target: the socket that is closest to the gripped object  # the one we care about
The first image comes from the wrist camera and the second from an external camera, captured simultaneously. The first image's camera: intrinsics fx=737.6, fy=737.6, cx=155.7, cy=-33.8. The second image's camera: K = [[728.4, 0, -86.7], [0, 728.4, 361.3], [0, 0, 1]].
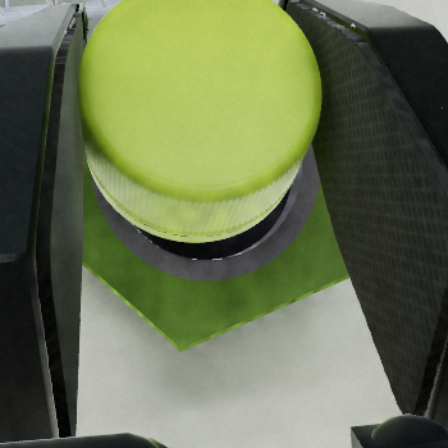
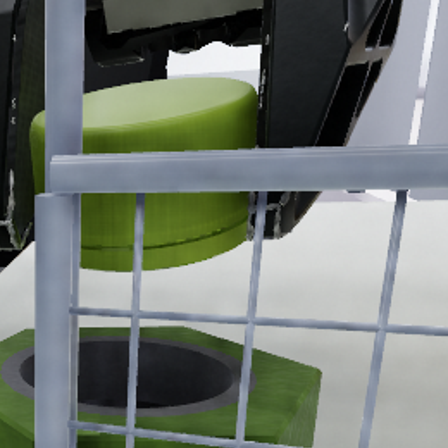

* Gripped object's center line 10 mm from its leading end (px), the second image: [141, 162]
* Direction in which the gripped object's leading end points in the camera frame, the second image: [0.19, 0.87, 0.46]
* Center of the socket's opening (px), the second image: [122, 370]
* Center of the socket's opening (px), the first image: [204, 156]
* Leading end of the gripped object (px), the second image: [144, 232]
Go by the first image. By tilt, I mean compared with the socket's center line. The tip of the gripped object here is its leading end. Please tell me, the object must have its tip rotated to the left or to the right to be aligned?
To the right.
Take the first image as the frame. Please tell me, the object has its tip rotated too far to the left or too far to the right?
Too far to the left.
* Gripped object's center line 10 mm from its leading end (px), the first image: [196, 102]
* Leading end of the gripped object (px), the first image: [191, 132]
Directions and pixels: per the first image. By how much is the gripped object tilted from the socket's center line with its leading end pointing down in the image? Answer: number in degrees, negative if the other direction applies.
12
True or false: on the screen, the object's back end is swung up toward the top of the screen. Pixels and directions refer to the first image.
True
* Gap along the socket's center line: 21.3 mm
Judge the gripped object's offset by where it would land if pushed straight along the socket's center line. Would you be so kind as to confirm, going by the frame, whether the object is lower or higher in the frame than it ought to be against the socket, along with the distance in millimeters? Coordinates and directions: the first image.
Higher, 0.7 mm
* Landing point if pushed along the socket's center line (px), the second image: [138, 373]
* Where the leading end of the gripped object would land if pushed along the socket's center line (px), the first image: [189, 152]
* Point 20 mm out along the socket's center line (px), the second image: [127, 240]
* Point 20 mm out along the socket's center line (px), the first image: [209, 138]
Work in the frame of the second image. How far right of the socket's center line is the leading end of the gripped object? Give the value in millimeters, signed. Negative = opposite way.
2.3
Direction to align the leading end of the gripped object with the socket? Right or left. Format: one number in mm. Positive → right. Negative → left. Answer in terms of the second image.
-2.3
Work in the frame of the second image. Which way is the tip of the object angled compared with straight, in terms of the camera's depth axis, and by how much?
Away from the camera, 12°
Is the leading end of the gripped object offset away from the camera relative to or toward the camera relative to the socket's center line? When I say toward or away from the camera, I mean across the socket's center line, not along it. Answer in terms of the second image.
Toward
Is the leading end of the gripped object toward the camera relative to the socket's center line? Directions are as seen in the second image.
Yes
